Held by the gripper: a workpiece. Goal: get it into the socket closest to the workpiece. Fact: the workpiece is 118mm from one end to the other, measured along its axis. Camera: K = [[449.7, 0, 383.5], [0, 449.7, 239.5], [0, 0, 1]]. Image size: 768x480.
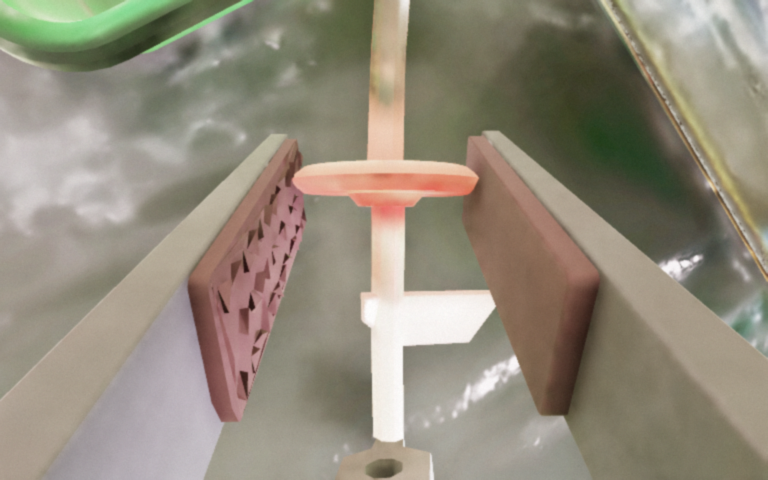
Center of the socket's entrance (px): (383, 468)
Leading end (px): (388, 435)
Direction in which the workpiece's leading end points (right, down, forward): [-0.01, 1.00, 0.06]
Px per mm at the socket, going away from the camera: 2.4
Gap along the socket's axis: 0.0069 m
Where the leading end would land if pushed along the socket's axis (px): (391, 467)

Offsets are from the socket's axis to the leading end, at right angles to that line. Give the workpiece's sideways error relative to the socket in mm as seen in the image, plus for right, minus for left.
+1.7 mm

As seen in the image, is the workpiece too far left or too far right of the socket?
Too far right

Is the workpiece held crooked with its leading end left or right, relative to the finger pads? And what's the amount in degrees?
Left, 1 deg

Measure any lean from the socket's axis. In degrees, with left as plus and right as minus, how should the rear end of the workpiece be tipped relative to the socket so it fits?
+7°

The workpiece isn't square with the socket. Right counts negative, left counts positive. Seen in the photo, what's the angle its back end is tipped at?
-7°

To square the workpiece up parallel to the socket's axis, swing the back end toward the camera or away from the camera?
Away

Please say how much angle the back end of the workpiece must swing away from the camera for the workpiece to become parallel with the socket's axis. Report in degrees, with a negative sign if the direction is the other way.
4
